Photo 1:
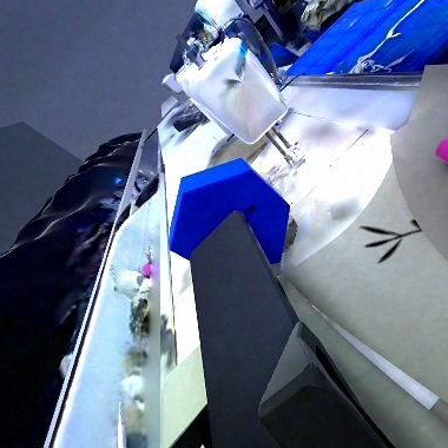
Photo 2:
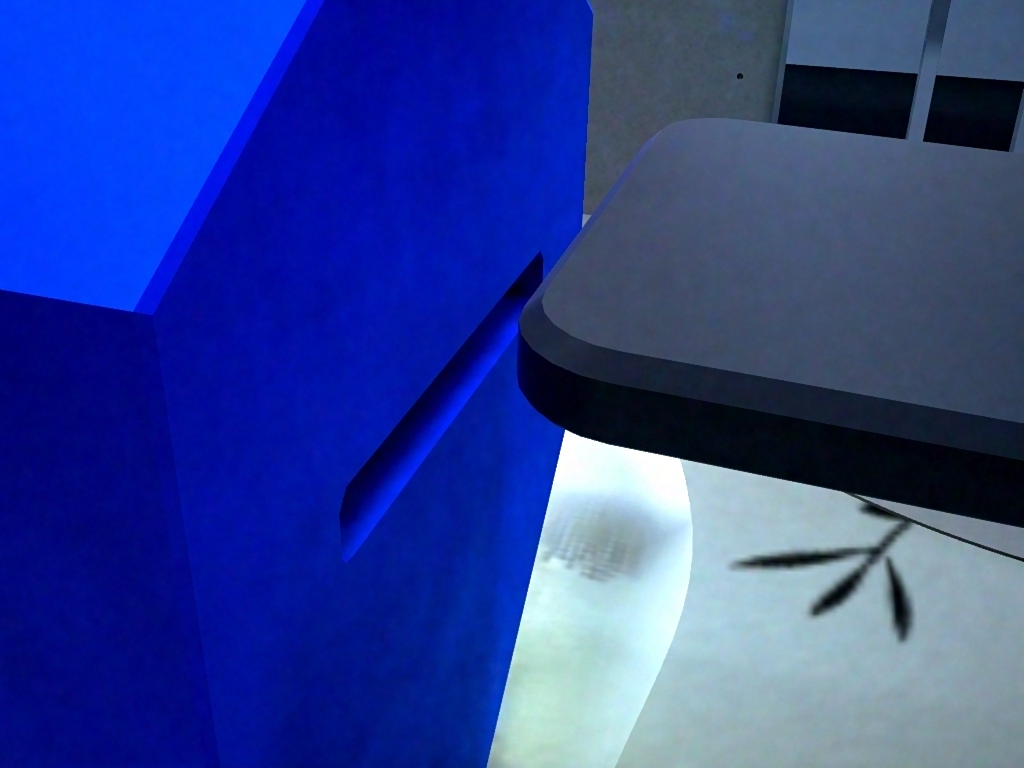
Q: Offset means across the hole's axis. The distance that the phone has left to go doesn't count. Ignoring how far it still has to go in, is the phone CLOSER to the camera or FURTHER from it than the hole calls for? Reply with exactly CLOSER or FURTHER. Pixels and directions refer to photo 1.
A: CLOSER

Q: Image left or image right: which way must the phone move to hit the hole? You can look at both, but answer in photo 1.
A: Image right

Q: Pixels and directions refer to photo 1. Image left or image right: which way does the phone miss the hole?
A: Image left
